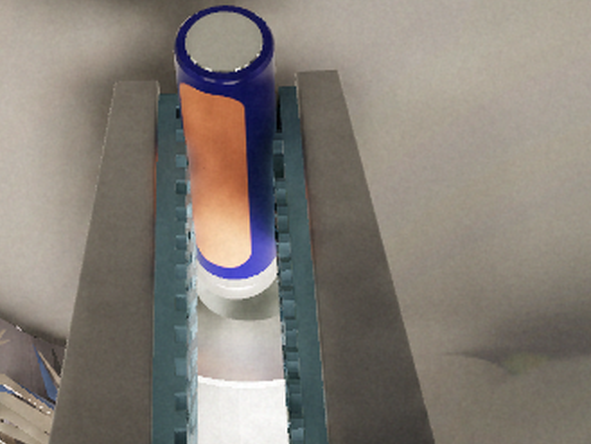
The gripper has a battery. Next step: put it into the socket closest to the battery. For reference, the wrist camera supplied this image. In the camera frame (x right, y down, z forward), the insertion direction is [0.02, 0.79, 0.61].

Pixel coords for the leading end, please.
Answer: (237,269)
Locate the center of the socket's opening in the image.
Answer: (250,282)
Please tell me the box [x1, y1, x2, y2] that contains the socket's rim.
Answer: [196, 246, 304, 321]
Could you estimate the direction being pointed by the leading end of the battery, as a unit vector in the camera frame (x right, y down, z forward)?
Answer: [0.03, 0.58, 0.81]
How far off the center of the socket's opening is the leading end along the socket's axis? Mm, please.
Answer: 2.9 mm
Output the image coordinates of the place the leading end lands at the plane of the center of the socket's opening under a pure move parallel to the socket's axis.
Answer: (237,286)
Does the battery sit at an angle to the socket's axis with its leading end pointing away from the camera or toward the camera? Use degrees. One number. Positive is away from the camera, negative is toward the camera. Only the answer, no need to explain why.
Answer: 16.3
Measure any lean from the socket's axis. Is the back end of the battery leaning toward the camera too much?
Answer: Yes
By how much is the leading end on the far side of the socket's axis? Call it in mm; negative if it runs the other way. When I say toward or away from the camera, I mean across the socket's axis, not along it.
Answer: -0.6
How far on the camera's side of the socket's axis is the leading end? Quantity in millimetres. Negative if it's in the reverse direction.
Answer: 0.6
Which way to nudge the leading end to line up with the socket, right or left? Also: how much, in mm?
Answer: 1.6 mm right
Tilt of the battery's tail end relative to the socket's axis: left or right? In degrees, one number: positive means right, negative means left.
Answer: -0.8
